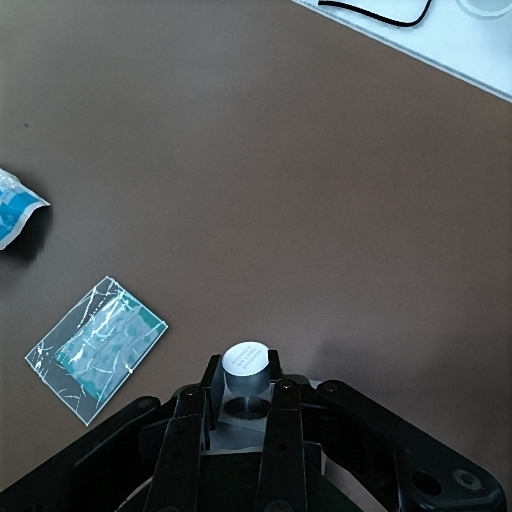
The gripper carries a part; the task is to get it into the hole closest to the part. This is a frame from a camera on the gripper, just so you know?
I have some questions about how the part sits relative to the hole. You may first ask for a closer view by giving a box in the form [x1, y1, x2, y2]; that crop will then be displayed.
[170, 320, 290, 440]
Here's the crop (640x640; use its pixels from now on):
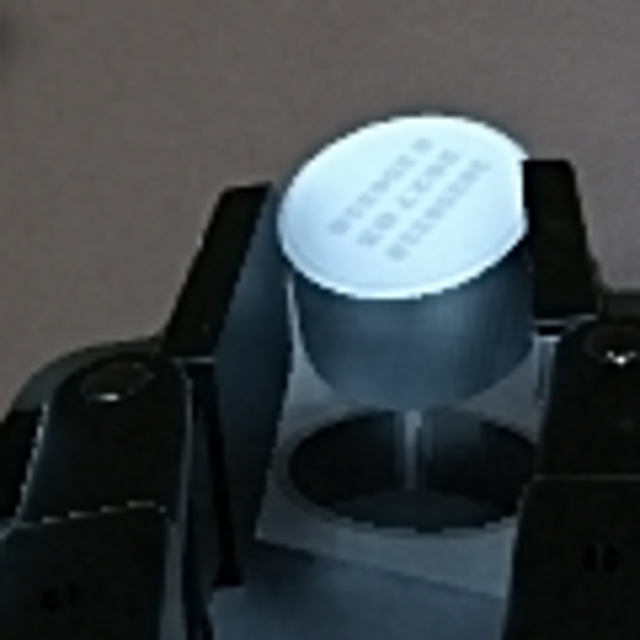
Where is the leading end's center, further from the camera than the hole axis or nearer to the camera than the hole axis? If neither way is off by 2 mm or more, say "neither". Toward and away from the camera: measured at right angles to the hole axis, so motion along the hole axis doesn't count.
neither
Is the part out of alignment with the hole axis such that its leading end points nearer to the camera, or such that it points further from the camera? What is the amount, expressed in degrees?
26 degrees further
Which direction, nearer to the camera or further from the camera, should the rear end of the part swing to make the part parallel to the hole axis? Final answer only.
Further
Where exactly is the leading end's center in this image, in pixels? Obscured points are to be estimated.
(425, 304)
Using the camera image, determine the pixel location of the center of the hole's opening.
(420, 464)
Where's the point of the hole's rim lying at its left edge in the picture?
(288, 460)
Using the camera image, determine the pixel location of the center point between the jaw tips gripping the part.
(418, 255)
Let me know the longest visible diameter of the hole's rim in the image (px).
264
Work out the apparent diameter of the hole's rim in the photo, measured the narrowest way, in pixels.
119
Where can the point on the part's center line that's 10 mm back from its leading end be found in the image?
(414, 235)
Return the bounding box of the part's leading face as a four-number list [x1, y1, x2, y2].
[301, 216, 550, 410]
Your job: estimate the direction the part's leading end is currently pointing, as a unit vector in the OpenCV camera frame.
[0.12, 0.95, 0.29]
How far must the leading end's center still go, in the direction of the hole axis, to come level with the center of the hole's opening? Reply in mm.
17.6 mm
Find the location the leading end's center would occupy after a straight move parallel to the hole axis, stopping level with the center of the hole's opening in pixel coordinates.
(418, 465)
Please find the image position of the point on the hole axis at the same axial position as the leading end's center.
(426, 304)
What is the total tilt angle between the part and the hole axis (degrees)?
28
